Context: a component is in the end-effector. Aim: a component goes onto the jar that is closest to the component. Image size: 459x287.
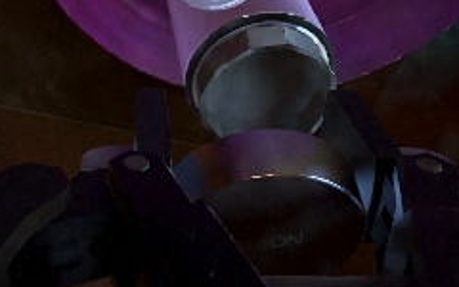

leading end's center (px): x=256, y=196
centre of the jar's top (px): x=268, y=102
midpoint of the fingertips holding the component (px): x=238, y=123
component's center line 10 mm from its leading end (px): x=262, y=232
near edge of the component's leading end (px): x=233, y=133
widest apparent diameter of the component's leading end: 194 px
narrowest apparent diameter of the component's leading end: 120 px
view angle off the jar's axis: 40.3 deg
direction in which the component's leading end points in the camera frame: [-0.02, -0.71, 0.70]
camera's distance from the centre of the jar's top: 17.9 cm
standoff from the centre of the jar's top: 36 mm
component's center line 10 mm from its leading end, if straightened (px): x=265, y=229
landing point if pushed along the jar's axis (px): x=229, y=99
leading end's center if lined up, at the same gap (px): x=302, y=198
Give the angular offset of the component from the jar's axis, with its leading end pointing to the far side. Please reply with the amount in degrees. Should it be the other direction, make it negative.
-3.6
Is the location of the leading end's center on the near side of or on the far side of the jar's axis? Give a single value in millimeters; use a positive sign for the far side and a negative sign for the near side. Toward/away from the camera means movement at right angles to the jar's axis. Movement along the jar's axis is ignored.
-5
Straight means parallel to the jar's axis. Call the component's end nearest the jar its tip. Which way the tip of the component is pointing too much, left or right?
It points too much to the right.
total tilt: 5.6 deg
